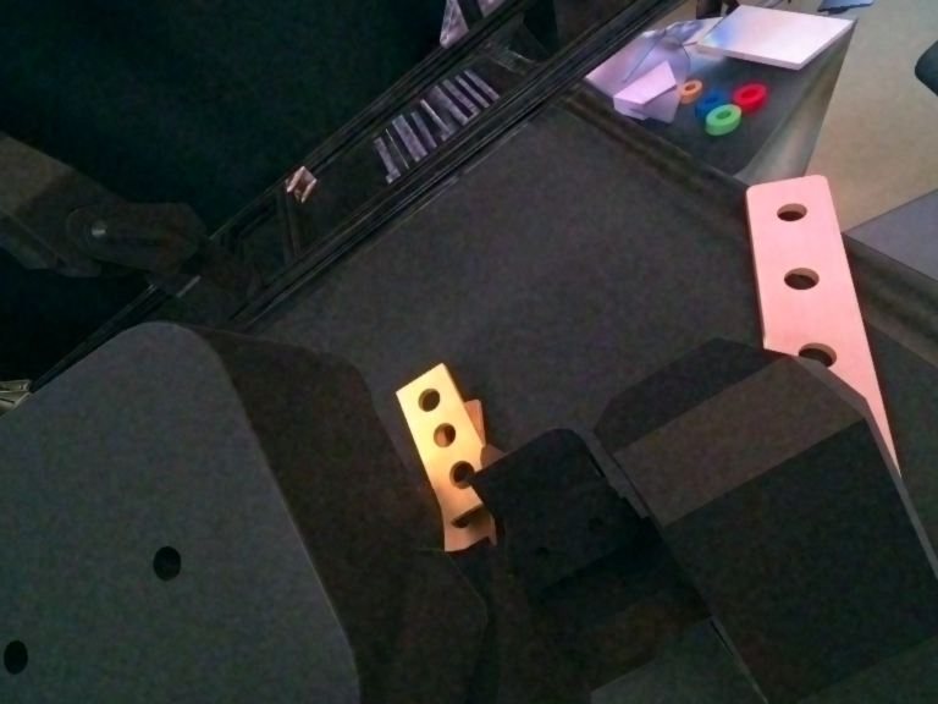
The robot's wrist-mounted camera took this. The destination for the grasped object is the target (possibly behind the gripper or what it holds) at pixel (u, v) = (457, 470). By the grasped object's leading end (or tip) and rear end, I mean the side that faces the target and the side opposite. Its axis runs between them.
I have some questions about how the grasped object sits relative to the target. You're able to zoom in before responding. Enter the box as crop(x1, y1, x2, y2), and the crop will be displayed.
crop(310, 280, 640, 610)
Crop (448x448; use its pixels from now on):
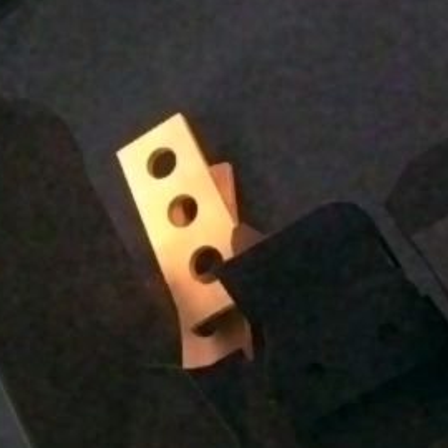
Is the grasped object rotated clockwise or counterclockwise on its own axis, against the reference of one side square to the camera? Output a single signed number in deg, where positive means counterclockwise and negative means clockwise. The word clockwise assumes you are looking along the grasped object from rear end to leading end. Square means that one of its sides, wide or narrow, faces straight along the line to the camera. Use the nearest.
-34
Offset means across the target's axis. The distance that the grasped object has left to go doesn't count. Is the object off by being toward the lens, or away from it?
Away from the lens, 3.5 mm.
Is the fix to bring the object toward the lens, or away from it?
Toward the lens, 3.5 mm.
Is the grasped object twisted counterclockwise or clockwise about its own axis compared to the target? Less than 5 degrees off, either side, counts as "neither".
counterclockwise
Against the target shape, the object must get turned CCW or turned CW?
CW
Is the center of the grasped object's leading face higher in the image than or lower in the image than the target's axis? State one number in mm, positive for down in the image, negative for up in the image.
-12.1
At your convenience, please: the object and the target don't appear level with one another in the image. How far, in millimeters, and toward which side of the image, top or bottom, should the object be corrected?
Toward the bottom, 12.1 mm
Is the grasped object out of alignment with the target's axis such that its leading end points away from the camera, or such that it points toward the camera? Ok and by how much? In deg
away, 6 degrees
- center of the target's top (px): (200, 258)
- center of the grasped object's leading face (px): (187, 213)
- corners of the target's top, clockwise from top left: (162, 178), (227, 160), (249, 361), (169, 371)
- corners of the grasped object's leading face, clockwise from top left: (122, 156), (184, 116), (268, 286), (190, 331)
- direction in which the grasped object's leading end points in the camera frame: [0.35, 0.41, 0.84]
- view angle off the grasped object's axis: 27 degrees
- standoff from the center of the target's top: 15.3 mm
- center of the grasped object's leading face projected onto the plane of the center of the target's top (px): (206, 224)
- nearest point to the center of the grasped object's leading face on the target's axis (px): (180, 250)
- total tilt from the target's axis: 6 degrees
